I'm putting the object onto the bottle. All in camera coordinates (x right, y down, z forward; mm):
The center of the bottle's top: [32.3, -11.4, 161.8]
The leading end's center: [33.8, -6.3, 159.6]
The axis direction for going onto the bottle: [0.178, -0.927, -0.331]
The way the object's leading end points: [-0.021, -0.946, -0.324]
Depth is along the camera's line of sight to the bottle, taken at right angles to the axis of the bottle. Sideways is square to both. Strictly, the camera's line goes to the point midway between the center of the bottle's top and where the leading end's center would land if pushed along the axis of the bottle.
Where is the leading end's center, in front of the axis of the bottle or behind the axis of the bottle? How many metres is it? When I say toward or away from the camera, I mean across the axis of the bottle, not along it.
In front, 0.0031 m
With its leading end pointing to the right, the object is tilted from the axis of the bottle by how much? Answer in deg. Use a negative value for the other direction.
-11
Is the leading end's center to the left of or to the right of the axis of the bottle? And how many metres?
Right, 0.0030 m
